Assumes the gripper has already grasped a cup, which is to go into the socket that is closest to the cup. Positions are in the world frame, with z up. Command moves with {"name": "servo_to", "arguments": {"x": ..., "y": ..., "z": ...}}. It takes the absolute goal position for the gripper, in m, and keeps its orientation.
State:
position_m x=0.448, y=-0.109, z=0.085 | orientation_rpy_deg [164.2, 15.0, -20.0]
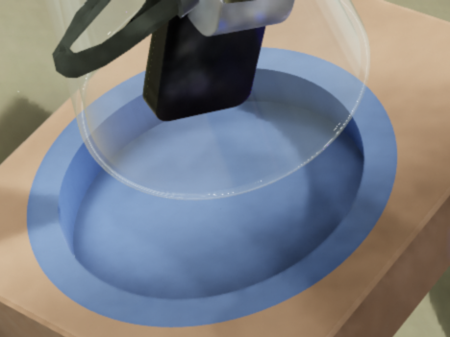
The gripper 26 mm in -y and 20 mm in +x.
{"name": "servo_to", "arguments": {"x": 0.468, "y": -0.135, "z": 0.085}}
